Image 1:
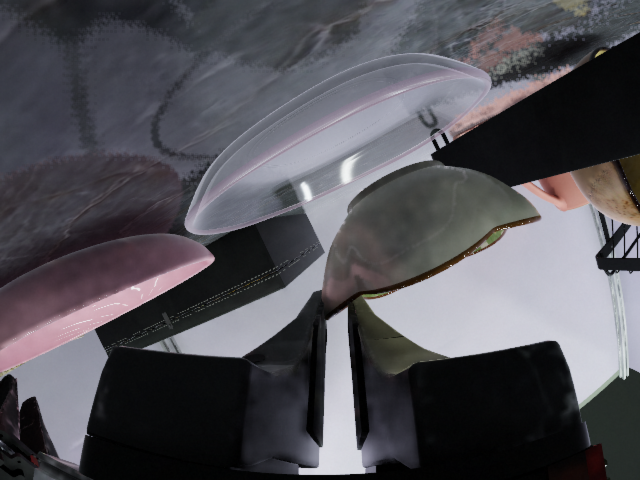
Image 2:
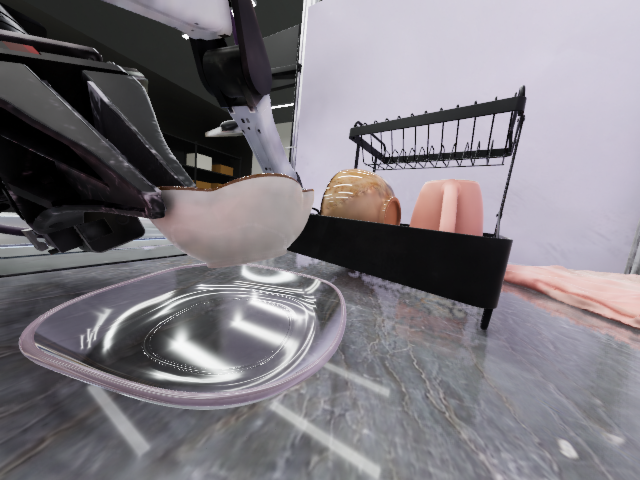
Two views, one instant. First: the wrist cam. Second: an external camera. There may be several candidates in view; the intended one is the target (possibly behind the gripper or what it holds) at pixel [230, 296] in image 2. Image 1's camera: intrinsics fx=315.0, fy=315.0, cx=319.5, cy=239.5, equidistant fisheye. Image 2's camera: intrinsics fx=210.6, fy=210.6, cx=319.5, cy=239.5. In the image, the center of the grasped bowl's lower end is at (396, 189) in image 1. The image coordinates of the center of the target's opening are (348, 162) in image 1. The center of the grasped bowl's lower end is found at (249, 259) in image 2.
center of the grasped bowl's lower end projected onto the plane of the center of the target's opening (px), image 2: (247, 289)
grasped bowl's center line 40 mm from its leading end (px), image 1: (434, 268)

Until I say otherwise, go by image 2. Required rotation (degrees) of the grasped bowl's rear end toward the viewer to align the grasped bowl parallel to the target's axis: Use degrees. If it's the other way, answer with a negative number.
+10

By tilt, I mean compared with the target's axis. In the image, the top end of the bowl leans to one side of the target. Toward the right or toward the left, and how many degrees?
Toward the left, 12°

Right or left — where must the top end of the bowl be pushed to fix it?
It must be pushed to the right.

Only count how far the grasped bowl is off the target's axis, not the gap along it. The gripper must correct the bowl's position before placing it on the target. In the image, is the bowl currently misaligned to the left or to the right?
To the right

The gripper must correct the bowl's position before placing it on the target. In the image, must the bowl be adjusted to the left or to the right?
To the left
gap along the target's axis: 20.8 mm
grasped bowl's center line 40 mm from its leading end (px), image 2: (239, 200)
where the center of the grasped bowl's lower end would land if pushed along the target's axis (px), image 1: (375, 149)
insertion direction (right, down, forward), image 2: [-0.10, 0.99, 0.13]

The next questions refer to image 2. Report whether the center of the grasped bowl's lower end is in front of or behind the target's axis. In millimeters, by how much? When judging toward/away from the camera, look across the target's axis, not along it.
behind, 10.1 mm

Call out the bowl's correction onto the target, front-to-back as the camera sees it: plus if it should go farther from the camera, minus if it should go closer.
-10.1 mm
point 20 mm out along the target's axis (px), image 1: (368, 201)
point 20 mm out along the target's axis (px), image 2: (232, 264)
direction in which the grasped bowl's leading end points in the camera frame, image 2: [0.15, 0.99, 0.04]

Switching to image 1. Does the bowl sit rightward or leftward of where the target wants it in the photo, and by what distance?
Rightward, 14.1 mm
